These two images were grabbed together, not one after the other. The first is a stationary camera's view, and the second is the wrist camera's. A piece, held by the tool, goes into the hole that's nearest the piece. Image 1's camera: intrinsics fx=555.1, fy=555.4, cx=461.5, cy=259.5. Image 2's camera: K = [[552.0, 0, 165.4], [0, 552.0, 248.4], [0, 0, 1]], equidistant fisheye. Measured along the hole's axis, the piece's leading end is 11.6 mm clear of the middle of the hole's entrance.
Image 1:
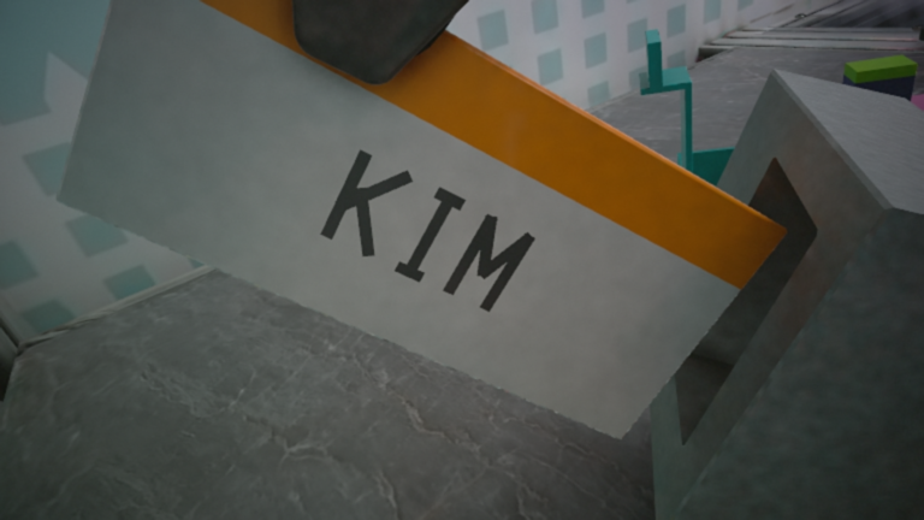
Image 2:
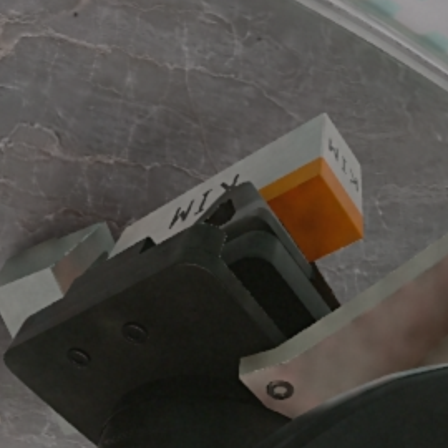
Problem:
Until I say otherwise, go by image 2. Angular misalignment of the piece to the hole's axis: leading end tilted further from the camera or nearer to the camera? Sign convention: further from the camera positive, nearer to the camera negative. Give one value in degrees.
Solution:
21
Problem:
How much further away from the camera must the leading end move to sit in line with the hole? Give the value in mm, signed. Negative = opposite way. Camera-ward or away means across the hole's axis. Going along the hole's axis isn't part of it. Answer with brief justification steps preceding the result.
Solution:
Image 2: leading end at [125, 282], hole at [105, 296]
Image 1: leading end at [670, 310], hole at [727, 305]
Let g be the gap along the axis, d the offset away from image 2's camera, and s the offset downward in image 2
s ≈ -3.2 mm
In image 2 it looks 11.9 mm out along the axis: 0.93 g + 0.36 d = 11.9
In image 1 it looks 4.4 mm across the axis (down is positive): 0.7 d - 0.72 s = 4.4
Solving: g = 11.6 mm, d = 3.0 mm
Answer: -3.0
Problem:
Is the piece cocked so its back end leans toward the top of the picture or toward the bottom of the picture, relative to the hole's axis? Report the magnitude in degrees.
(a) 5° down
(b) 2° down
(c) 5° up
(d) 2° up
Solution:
c
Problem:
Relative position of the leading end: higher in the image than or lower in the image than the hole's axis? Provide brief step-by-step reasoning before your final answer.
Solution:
Leading end at [125, 282], hole at [105, 296]
Gap along the axis ≈ 11.6 mm
Pushed straight in, it lands at [105, 289]
Its miss has a component of 6.5 px toward the top of the picture
Scale that way ≈ 2.03 px/mm
Offset = 6.5 / 2.03 = 3.2 mm
Answer: higher
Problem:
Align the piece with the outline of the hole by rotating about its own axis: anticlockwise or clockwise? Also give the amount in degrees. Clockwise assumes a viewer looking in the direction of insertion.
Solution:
clockwise, 15°
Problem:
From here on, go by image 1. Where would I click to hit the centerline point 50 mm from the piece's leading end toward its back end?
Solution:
[480, 215]
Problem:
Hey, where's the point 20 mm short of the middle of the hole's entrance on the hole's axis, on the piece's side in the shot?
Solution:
[639, 282]
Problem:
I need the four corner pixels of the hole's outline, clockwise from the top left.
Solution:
[774, 155], [819, 231], [682, 448], [671, 350]
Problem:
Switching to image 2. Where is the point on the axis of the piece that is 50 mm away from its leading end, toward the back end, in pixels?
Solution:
[204, 241]
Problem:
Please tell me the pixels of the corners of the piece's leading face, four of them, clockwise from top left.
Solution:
[124, 228], [161, 268], [127, 342], [83, 298]
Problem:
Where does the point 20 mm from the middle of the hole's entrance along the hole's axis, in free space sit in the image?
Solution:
[141, 283]
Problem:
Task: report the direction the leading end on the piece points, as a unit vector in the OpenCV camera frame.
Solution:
[-0.73, 0.39, 0.56]
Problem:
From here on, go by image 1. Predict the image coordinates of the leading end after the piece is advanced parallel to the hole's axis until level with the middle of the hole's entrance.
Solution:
[721, 324]
